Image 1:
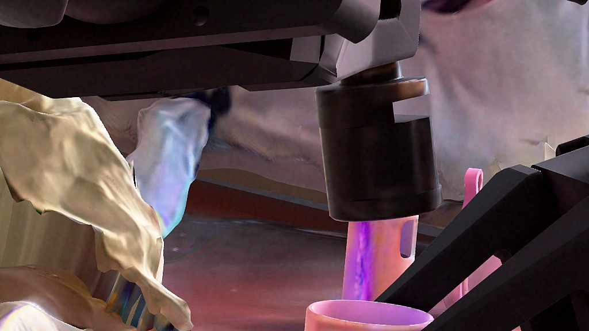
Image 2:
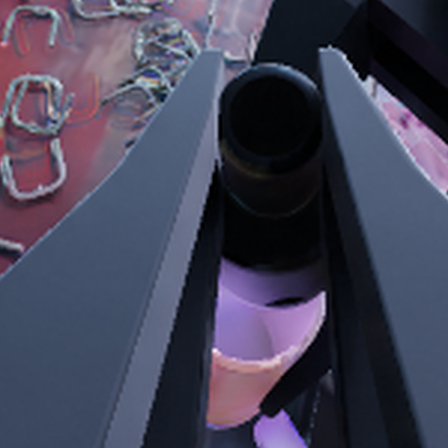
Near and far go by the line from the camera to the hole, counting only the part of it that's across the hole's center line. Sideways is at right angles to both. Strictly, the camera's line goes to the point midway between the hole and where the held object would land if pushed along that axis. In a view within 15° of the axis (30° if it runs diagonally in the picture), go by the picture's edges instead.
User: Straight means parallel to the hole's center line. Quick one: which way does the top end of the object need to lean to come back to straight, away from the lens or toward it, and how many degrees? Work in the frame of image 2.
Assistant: Away from the lens, 10.0°
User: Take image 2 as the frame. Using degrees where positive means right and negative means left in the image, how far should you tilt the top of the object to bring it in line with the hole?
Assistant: 6.4°
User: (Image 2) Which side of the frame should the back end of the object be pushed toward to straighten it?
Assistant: Right
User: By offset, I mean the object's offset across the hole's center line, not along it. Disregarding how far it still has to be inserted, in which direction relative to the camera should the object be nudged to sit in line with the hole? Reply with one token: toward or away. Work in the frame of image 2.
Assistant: toward
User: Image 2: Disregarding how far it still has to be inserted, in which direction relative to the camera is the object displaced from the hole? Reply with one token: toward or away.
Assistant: away
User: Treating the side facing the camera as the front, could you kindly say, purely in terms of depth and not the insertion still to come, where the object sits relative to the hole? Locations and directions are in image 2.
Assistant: Behind it
